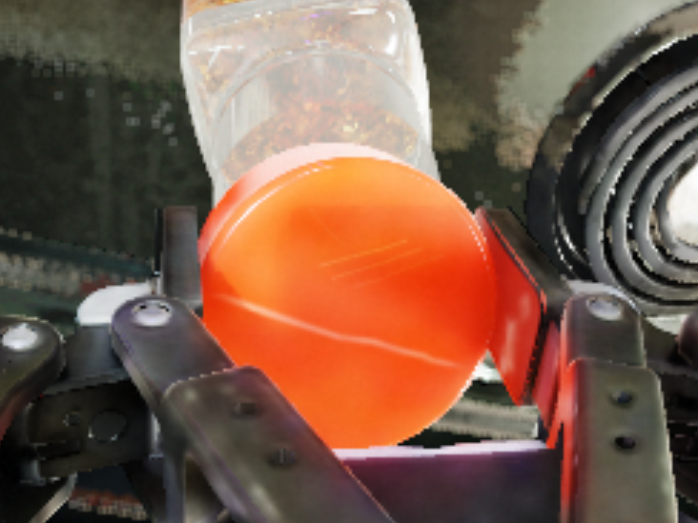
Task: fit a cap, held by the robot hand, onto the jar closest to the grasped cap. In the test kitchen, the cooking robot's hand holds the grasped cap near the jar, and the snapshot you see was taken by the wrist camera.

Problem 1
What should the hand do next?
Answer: Swing the cap's back end 7° left and 26° away from the camera, pivoting on its leading end. Move the cap 2 mm right. Then slide it straight on.

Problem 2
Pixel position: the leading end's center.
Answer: [331, 282]

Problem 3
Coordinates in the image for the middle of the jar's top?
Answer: [327, 199]

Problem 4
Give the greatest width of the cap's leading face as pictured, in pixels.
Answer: 280 px

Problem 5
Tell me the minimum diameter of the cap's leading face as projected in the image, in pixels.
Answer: 263 px

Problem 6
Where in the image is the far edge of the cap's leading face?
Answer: [358, 407]

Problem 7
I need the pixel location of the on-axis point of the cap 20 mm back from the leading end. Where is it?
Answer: [350, 314]

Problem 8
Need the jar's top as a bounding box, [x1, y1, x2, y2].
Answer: [214, 101, 440, 283]

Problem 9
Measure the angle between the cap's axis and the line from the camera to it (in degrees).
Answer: 19°

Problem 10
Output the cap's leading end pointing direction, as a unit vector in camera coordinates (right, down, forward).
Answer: [0.03, -0.25, 0.97]

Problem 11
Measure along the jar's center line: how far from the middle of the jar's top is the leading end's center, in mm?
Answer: 26 mm

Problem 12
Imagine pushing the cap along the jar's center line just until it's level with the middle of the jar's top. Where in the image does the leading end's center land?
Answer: [319, 202]

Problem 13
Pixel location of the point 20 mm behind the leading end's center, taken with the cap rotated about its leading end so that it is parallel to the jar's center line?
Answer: [342, 357]

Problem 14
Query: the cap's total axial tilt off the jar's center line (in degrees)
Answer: 27°
